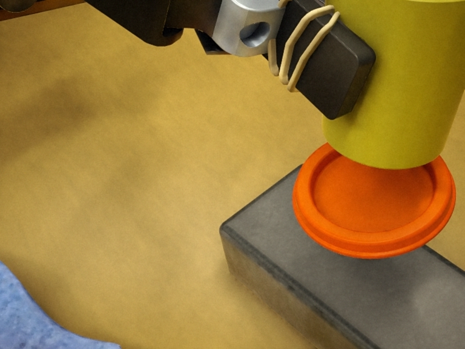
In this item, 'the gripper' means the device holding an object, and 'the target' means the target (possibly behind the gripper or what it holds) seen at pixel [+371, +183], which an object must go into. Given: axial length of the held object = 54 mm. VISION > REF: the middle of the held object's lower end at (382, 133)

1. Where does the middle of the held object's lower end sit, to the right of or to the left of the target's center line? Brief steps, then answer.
Lower end at (382, 133), target at (371, 183)
Gap along the axis ≈ 26.0 mm
Pushed straight in, it lands at (385, 192)
Its miss has a component of 12.9 px to the right
Scale that way ≈ 3.2 px/mm
Offset = 12.9 / 3.2 = 4.0 mm
=> right
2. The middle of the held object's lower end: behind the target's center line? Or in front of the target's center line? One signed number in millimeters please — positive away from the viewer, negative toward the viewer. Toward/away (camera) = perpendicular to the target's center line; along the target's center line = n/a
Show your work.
Lower end at (382, 133), target at (371, 183)
Gap along the axis ≈ 26.0 mm
Pushed straight in, it lands at (385, 192)
Its miss has a component of 10.4 px toward the viewer
Scale that way ≈ 2.34 px/mm
Offset = 10.4 / 2.34 = 4.4 mm
=> -4.4
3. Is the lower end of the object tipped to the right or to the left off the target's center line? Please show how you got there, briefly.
Lower end at (382, 133)
30 mm back along its center line: (399, 43)
If it were straight, that would be at (379, 54)
The difference has a component of 20.6 px to the right
At about 3.74 px/mm, that's 20.6 / 3.74 = 5.5 mm
Its back end leans asin(5.5 / 30) = 11° that way, so its lower end points to the left
=> left
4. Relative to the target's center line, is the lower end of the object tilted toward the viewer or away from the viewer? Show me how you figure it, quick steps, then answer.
Lower end at (382, 133)
30 mm back along its center line: (399, 43)
If it were straight, that would be at (379, 54)
The difference has a component of 12.0 px away from the viewer
At about 2.35 px/mm, that's 12.0 / 2.35 = 5.1 mm
Its back end leans asin(5.1 / 30) = 10° that way, so its lower end points toward the viewer
=> toward
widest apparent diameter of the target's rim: 125 px
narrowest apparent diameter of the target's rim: 91 px
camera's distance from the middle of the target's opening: 29.2 cm
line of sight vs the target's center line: 43°
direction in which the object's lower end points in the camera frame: [-0.05, 0.79, 0.61]
